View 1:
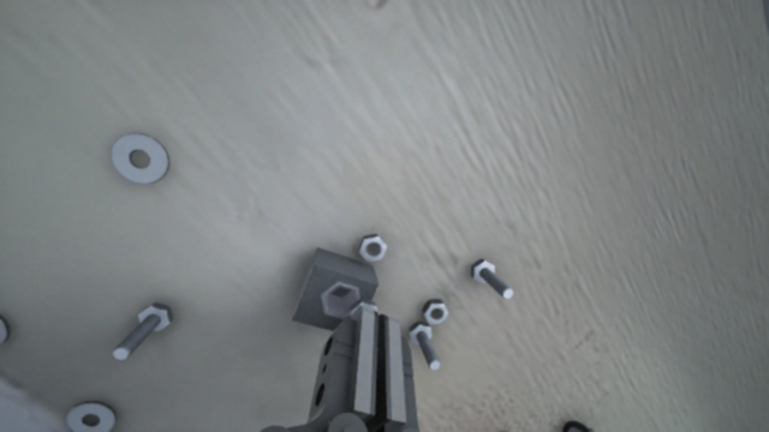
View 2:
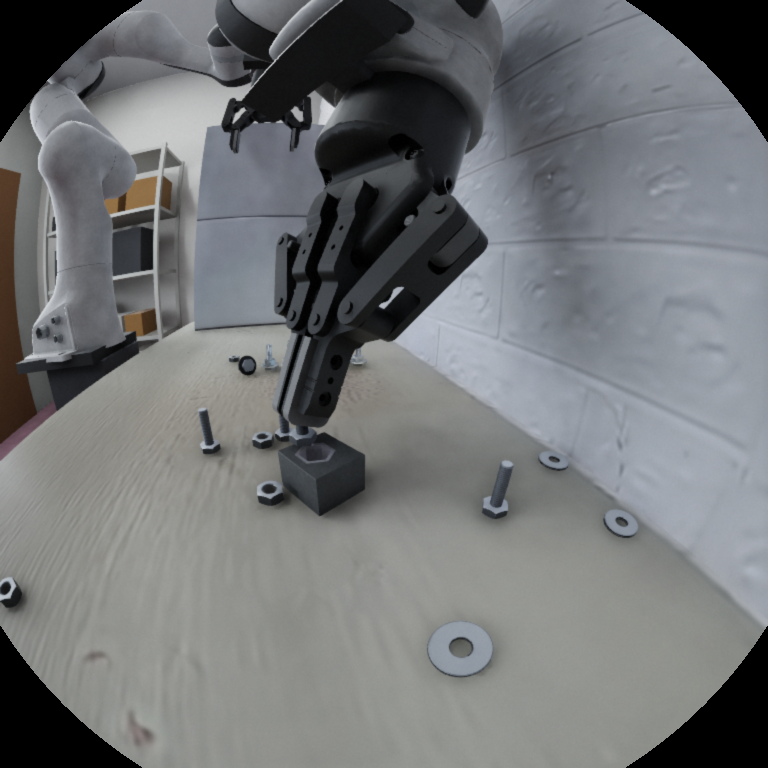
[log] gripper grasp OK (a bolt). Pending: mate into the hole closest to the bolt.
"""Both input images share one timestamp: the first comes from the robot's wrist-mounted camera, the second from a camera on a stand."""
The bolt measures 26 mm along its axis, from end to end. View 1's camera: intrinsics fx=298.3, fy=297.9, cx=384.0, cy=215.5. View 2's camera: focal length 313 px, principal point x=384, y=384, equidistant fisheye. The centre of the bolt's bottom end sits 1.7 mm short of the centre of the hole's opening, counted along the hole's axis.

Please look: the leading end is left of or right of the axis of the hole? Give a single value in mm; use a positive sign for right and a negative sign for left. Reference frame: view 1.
+8.7
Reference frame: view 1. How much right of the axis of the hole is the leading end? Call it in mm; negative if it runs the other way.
+8.7
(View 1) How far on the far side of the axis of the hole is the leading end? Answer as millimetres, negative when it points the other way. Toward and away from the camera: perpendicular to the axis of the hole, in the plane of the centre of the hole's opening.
+5.6
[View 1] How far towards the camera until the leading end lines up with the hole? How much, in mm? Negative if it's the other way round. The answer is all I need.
+5.6
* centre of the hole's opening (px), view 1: x=341, y=300
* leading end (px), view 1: x=362, y=310
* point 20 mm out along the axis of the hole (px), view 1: x=343, y=328
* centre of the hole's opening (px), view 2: x=315, y=452
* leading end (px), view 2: x=303, y=440
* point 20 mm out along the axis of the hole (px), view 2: x=312, y=412
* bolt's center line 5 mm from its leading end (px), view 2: x=302, y=430
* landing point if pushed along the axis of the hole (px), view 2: x=303, y=443
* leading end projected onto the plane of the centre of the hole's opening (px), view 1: x=362, y=308
